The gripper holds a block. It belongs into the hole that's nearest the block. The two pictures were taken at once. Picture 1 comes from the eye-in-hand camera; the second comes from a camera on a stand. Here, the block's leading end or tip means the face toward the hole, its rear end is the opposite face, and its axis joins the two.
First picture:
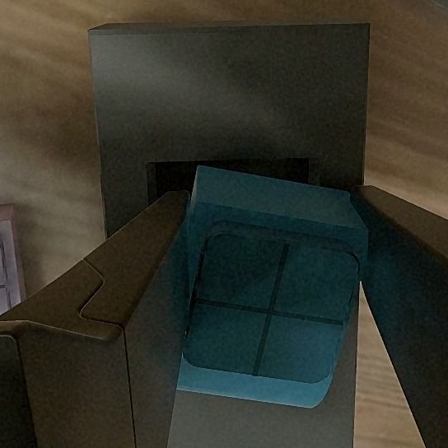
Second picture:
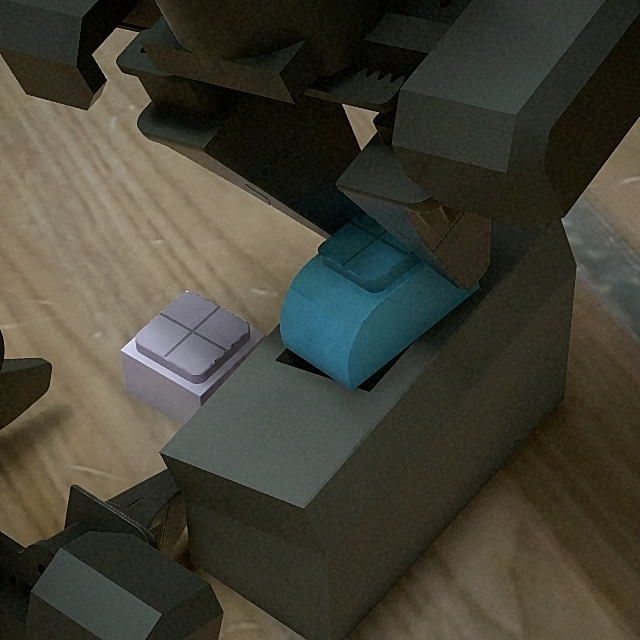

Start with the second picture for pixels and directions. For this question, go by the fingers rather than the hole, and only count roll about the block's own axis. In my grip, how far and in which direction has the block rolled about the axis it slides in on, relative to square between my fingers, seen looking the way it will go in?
12° clockwise

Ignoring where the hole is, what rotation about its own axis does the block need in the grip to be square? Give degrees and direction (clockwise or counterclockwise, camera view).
12° counterclockwise

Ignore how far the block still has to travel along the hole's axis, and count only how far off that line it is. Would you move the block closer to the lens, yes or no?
No

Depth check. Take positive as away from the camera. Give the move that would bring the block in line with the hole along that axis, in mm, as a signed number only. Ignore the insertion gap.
+3.2

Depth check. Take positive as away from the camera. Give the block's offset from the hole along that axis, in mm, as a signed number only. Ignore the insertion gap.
-3.2

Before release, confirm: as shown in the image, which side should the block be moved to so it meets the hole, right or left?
Left

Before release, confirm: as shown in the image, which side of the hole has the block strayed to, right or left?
Right

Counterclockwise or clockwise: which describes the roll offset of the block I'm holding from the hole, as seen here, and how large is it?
Clockwise, 13°.
